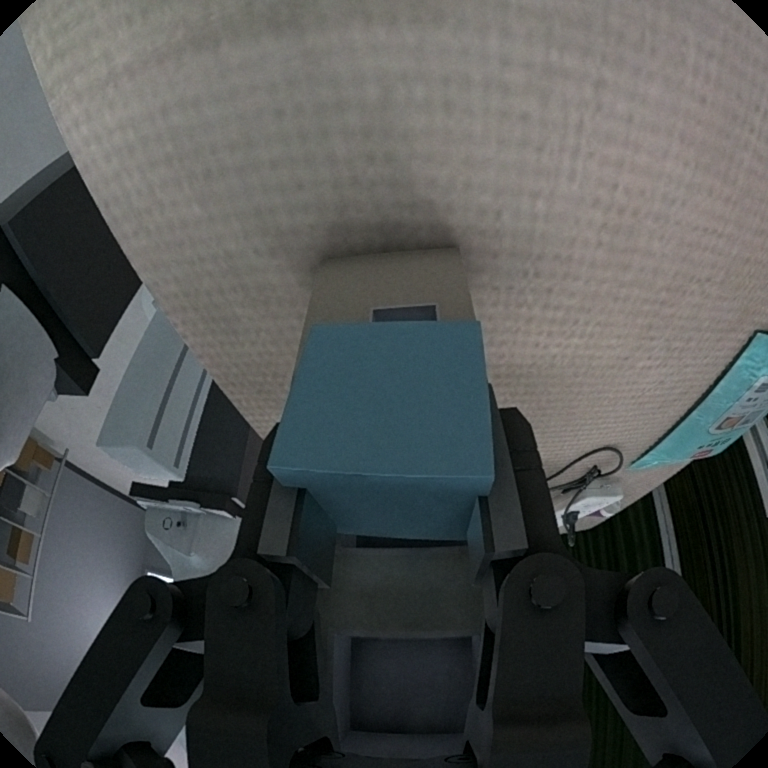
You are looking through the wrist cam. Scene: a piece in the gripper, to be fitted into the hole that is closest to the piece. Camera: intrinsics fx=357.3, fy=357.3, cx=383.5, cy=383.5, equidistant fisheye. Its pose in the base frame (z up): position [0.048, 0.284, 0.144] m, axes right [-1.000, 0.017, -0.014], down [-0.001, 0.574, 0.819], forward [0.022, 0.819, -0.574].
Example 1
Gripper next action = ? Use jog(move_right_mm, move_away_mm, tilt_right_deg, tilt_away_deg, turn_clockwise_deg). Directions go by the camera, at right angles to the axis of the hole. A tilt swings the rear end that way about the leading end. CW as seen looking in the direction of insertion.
jog(0.2, -0.1, -1, -5, -4)
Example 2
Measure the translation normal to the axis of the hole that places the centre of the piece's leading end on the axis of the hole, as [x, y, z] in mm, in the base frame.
[-0.2, 0.0, 0.1]
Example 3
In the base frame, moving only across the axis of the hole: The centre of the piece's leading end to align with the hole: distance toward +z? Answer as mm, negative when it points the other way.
0.1
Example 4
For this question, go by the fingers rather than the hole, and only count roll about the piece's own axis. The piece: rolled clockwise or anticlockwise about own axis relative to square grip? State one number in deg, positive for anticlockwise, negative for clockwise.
-5
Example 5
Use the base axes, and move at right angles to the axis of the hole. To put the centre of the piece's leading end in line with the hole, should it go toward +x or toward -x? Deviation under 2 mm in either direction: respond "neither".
neither
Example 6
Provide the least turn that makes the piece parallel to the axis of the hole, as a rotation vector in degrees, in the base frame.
[-5, -1, 0]
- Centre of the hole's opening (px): [406, 486]
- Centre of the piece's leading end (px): [403, 473]
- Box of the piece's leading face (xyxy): [324, 417, 473, 540]
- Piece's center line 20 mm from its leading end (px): [395, 432]
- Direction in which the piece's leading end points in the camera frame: [0.13, 0.64, 0.76]
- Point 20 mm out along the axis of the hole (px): [400, 459]
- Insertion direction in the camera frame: [0.13, 0.57, 0.81]
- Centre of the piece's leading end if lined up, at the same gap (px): [403, 474]
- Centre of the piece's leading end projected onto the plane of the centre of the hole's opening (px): [406, 486]
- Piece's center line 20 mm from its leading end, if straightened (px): [394, 439]
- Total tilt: 5 deg
